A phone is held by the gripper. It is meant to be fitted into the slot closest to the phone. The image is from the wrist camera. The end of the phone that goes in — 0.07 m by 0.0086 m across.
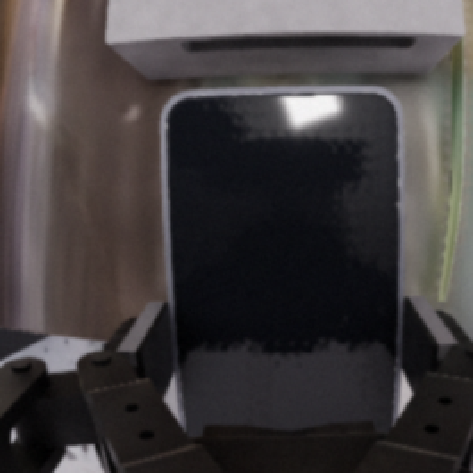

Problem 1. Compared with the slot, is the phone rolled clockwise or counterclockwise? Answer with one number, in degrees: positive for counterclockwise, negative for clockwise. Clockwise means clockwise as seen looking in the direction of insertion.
-2
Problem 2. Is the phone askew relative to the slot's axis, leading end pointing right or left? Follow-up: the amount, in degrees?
0°
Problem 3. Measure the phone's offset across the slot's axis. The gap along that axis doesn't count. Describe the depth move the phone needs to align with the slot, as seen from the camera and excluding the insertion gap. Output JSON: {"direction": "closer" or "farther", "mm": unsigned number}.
{"direction": "farther", "mm": 5.2}
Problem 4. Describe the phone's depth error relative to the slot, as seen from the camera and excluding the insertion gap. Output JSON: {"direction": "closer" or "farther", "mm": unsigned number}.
{"direction": "closer", "mm": 5.2}
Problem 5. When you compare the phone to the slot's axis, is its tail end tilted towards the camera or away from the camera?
away
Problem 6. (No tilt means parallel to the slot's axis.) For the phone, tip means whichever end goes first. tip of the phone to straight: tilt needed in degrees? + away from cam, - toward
+5°
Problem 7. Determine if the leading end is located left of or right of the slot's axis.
left
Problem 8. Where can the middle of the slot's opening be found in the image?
(298, 42)
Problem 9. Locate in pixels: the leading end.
(281, 87)
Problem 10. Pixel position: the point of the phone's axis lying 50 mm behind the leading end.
(285, 259)
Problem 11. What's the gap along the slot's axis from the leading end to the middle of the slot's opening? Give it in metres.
0.0156 m
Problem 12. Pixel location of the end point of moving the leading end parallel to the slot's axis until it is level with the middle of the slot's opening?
(280, 37)
